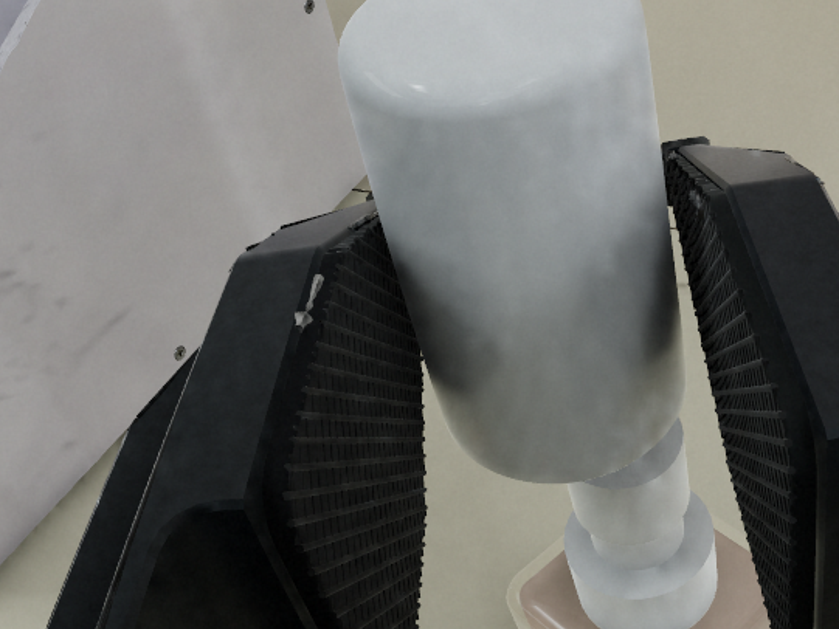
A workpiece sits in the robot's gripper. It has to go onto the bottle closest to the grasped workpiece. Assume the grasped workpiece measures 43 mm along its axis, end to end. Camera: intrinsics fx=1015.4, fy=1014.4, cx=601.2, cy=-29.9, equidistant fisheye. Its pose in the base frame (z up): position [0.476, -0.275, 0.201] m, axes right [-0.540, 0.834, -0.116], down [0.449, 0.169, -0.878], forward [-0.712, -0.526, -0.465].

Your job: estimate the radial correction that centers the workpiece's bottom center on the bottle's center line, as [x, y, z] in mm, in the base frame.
[-7.6, -0.6, 0.0]
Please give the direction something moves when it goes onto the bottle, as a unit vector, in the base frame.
[0.00, 0.00, -1.00]
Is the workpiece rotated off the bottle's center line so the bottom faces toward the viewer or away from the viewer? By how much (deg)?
toward, 1°
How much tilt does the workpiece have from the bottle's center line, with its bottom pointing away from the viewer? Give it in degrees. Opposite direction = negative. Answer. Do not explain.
-1
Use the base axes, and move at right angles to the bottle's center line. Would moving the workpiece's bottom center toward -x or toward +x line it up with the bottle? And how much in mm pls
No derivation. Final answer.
-x, 7.6 mm
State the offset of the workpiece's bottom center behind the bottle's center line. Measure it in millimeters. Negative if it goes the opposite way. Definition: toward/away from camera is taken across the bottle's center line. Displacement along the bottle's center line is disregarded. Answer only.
-6.0
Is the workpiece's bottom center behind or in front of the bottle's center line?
in front
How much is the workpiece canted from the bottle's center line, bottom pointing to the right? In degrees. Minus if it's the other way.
0
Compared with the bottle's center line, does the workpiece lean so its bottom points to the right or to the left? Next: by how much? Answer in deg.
0°
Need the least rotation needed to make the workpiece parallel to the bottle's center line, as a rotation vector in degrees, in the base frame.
[-1, 1, 0]
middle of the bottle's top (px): (619, 433)
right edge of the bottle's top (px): (681, 420)
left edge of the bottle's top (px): (556, 445)
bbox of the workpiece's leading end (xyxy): [442, 301, 687, 486]
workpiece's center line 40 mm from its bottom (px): (490, 35)
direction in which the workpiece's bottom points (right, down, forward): [0.11, 0.89, 0.44]
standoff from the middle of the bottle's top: 17.6 mm
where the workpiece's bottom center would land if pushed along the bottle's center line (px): (586, 483)
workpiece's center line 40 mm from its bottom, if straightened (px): (488, 42)
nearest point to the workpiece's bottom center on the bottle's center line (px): (601, 334)
